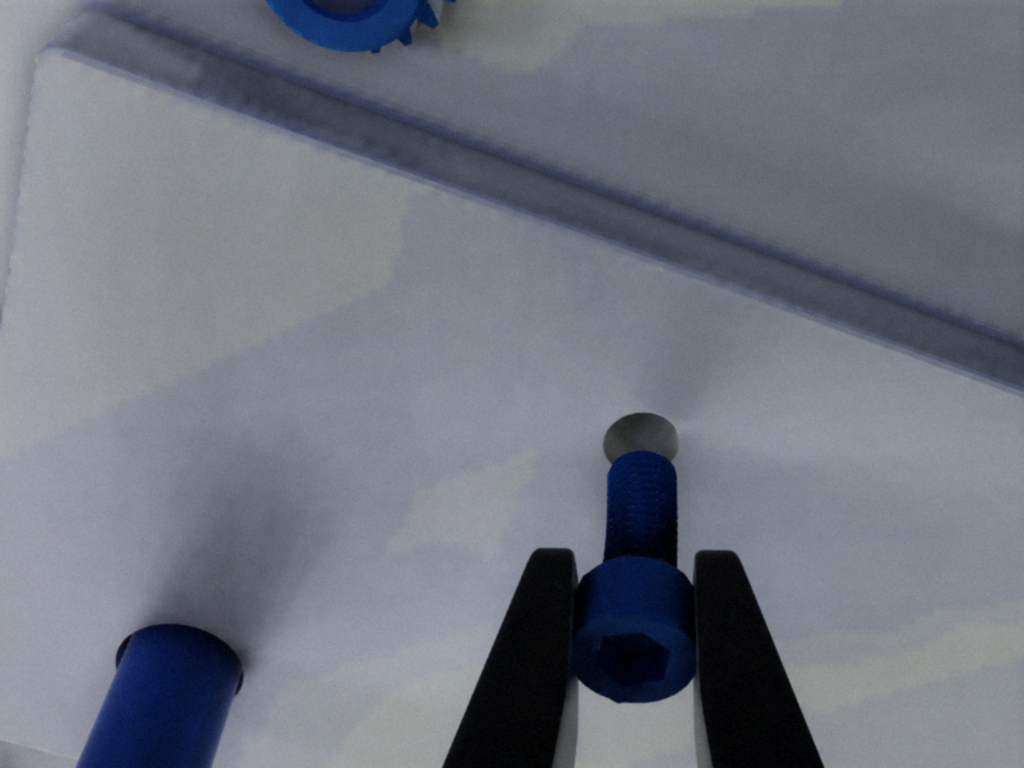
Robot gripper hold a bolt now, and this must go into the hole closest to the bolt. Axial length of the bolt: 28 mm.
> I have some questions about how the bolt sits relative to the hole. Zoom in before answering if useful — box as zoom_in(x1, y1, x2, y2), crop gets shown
zoom_in(480, 340, 860, 720)
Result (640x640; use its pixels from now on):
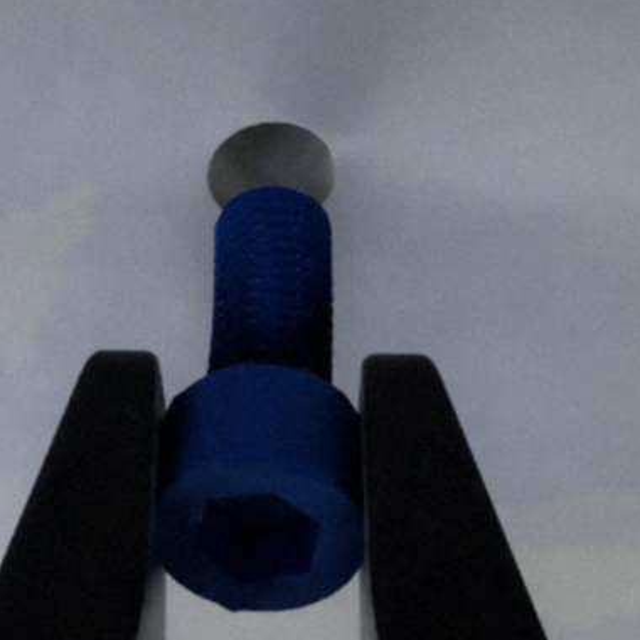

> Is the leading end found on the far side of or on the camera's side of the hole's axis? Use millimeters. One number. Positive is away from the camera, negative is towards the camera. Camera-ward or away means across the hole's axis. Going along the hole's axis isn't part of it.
-0.7

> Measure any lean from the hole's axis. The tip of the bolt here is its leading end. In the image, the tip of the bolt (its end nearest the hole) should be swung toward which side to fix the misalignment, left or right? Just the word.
left

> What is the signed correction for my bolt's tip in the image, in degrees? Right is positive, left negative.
-6°

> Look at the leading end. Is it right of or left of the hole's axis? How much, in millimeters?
0.3 mm left

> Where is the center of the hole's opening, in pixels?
(271, 175)

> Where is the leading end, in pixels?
(273, 227)

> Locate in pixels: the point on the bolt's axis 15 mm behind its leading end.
(266, 379)

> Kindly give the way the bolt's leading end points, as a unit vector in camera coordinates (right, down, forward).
[0.12, -0.56, 0.82]

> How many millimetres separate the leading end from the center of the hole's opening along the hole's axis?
6.8 mm

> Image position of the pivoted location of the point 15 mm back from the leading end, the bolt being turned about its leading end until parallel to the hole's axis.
(290, 375)

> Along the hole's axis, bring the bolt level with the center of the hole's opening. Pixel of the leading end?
(266, 168)

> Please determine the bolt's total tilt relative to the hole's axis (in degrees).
6
